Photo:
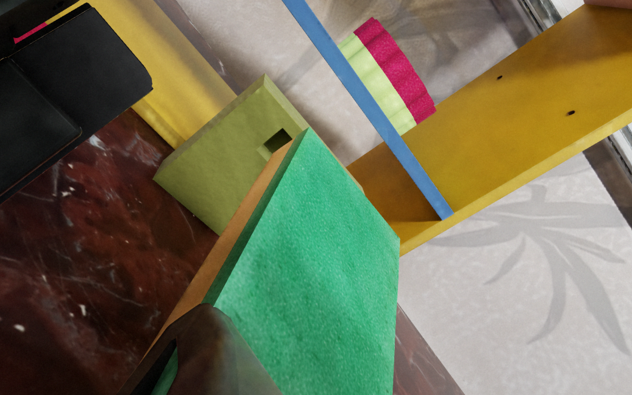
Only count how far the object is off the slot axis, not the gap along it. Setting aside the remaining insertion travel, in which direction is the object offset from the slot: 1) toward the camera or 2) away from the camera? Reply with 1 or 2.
1
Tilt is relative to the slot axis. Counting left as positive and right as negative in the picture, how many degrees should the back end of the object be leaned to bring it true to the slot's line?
-17.1°
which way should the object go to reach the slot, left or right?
left
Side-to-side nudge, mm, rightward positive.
-17.1 mm
